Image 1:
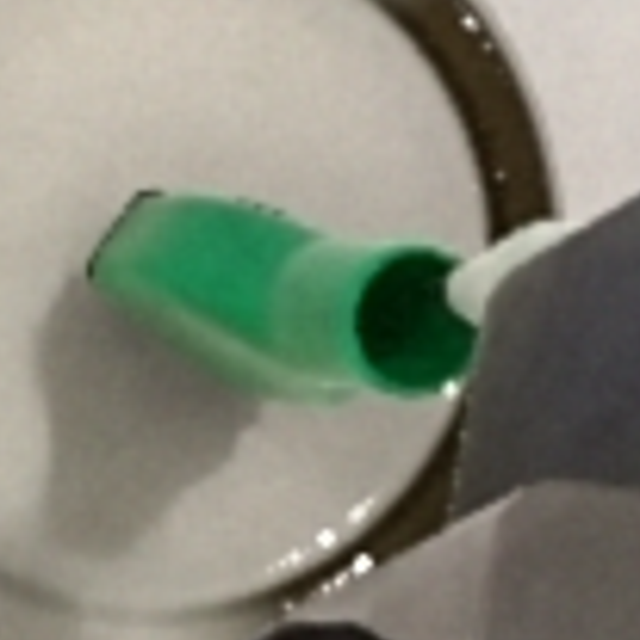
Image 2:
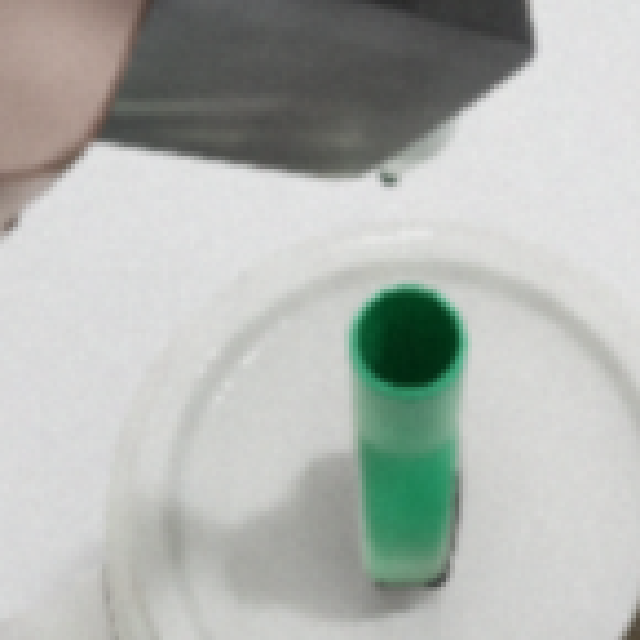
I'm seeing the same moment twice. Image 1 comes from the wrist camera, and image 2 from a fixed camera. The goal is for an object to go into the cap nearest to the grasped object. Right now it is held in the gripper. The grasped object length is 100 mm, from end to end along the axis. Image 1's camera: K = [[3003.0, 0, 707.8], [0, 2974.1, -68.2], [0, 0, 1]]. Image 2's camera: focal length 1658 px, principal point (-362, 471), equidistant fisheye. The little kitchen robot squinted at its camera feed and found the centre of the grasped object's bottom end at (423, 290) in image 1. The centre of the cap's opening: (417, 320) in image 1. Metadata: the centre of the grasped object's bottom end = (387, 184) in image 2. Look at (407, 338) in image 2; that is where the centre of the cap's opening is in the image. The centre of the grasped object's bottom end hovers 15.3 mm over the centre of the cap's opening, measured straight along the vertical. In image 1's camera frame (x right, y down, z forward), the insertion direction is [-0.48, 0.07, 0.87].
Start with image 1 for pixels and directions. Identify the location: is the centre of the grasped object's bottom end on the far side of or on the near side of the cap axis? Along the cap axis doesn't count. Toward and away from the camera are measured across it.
near side
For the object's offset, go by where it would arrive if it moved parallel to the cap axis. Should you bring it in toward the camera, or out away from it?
Out away from it
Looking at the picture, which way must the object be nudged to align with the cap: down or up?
Down
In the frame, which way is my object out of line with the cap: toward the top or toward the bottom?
top
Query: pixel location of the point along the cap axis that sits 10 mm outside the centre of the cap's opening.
(477, 327)
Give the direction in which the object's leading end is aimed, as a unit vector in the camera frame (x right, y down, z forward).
[-0.61, 0.09, 0.79]
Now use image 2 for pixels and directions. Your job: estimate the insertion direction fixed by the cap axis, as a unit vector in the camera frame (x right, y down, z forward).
[0.41, 0.33, 0.85]
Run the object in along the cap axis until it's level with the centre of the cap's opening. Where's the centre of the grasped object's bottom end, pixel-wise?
(389, 269)
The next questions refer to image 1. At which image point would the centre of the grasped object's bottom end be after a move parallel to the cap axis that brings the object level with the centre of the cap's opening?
(334, 281)
